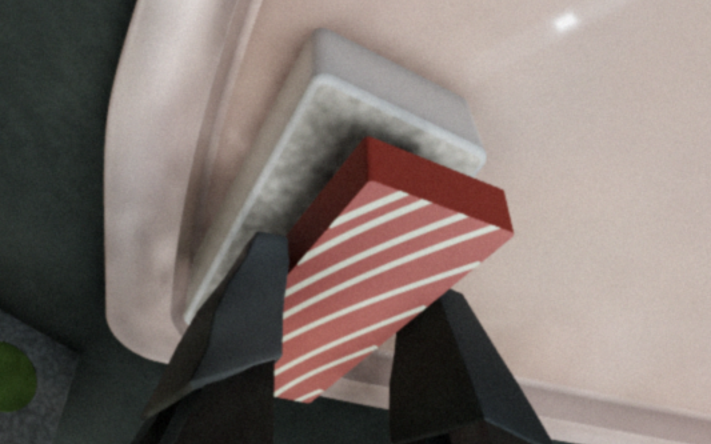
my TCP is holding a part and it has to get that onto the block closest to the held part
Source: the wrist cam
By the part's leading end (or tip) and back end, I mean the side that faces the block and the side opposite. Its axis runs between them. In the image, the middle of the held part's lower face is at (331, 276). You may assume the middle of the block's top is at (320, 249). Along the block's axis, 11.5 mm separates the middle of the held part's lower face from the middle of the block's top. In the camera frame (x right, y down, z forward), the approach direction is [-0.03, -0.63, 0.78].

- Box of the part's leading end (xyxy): [199, 134, 508, 367]
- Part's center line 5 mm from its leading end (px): (332, 298)
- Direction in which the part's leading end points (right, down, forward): [-0.02, -0.79, 0.61]
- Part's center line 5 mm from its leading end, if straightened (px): (332, 294)
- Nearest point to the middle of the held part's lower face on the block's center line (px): (321, 288)
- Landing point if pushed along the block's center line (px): (330, 238)
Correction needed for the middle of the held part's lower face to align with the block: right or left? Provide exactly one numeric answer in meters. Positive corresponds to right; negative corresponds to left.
-0.0021
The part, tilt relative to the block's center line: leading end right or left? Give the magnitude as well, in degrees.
1° right
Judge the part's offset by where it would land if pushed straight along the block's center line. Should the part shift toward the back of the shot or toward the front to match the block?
Toward the back
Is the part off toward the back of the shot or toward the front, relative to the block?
Toward the front
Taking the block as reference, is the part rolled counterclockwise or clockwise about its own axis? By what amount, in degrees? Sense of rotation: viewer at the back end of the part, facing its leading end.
0°
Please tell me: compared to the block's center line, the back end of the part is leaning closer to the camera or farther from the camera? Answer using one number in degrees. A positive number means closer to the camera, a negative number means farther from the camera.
-13
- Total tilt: 13°
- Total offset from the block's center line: 0.0037 m
